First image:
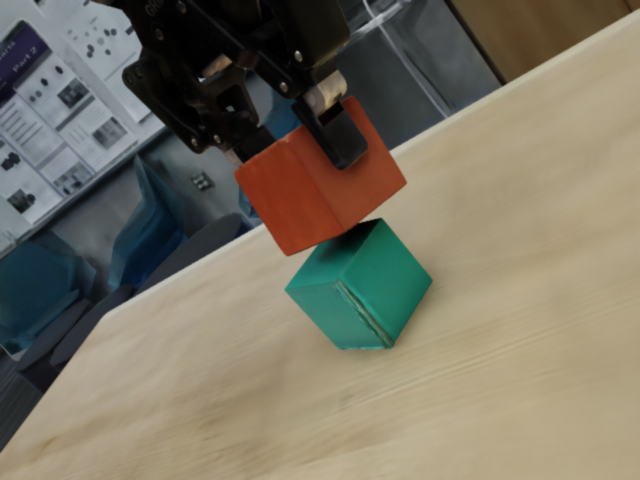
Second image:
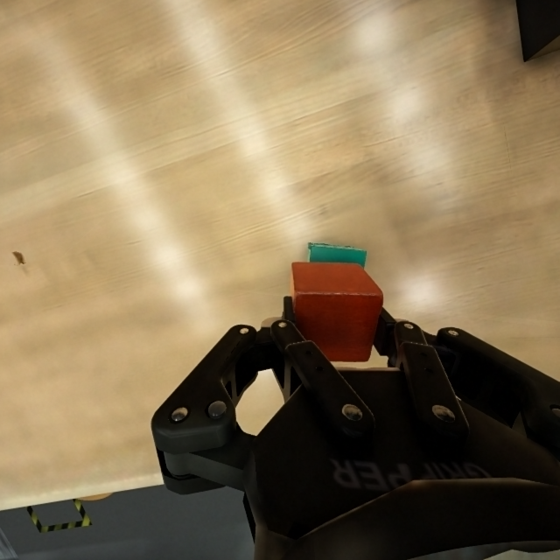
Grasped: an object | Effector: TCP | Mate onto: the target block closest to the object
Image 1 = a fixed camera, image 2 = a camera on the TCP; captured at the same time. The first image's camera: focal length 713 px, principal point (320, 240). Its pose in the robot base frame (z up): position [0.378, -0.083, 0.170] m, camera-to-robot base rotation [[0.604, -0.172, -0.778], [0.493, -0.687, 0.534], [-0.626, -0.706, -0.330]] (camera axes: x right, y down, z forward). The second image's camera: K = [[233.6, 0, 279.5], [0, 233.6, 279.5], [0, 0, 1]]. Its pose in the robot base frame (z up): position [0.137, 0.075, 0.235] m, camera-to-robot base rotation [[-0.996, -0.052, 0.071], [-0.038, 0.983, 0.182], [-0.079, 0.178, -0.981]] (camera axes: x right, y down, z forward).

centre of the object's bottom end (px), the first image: (346, 221)
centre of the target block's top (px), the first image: (332, 253)
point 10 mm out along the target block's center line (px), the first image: (319, 239)
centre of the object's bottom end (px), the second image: (321, 291)
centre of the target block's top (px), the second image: (334, 275)
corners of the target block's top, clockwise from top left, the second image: (309, 245), (367, 250), (358, 305), (303, 298)
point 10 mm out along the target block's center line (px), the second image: (336, 277)
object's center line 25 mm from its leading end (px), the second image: (327, 308)
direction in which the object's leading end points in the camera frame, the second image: [0.00, -0.42, 0.91]
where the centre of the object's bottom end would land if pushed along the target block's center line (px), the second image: (320, 289)
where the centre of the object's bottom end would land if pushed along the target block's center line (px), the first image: (356, 233)

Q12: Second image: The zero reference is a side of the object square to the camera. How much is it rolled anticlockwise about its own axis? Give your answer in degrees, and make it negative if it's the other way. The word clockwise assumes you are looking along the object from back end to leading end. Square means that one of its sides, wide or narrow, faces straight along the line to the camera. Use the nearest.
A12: -22

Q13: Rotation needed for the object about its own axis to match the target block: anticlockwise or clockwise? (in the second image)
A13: clockwise

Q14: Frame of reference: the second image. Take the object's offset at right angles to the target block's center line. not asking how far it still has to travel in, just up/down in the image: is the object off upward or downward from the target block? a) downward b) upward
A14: a

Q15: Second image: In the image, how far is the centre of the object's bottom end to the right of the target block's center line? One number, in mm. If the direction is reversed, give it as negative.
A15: -10

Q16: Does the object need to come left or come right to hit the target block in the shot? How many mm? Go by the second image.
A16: Right, 10 mm

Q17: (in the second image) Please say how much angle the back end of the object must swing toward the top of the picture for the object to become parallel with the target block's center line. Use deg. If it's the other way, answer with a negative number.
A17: 14

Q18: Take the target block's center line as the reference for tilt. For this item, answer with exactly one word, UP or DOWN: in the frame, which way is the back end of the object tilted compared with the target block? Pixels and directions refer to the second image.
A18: DOWN

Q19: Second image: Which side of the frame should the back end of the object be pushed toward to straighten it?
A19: Left

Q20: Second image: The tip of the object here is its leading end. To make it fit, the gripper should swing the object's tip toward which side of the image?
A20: Right

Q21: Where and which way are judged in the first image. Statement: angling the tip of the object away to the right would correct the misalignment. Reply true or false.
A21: true

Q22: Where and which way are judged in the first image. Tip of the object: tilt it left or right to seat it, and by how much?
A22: Right by 9°

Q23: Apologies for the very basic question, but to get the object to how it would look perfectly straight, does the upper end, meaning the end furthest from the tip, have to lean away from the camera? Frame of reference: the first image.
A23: No
